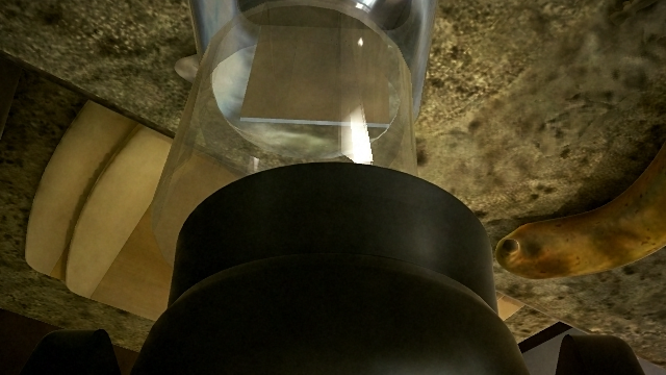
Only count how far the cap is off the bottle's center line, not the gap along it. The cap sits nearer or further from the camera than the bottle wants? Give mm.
Nearer, 2.3 mm.
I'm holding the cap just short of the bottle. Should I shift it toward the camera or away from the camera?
I should shift it away from the camera.
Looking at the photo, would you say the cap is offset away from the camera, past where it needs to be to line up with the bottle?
No
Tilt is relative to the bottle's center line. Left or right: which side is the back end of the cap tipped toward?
Right
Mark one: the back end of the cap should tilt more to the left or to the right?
left
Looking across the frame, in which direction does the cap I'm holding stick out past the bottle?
To the right.
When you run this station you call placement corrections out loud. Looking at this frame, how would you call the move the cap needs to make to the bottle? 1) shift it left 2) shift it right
1
